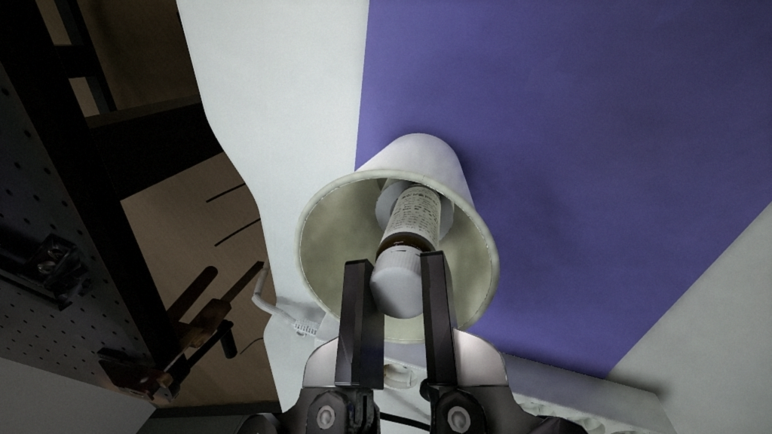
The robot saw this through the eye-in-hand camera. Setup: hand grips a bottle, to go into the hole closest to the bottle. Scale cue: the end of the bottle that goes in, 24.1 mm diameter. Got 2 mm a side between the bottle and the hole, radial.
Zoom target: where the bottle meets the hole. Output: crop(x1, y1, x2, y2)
crop(280, 100, 520, 340)
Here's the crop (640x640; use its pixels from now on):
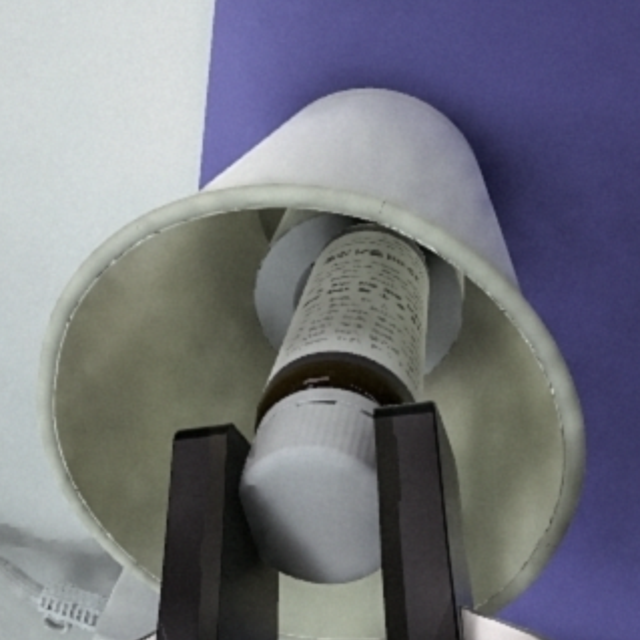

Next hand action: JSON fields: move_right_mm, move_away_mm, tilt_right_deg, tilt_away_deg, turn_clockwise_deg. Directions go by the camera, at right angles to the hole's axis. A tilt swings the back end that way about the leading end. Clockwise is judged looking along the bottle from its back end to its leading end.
{"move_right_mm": -1.7, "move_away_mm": 10.6, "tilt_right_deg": 0, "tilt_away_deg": 5, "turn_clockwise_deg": 0}

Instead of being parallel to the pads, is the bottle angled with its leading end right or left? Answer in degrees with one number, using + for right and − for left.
+1

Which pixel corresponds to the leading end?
[371, 275]

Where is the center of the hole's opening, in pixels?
[355, 307]

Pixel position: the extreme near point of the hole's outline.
[368, 252]

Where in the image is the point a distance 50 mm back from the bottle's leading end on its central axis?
[341, 397]

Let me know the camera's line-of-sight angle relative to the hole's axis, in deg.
31°

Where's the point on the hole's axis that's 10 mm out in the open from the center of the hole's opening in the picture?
[349, 331]

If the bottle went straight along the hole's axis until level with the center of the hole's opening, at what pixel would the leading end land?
[373, 268]
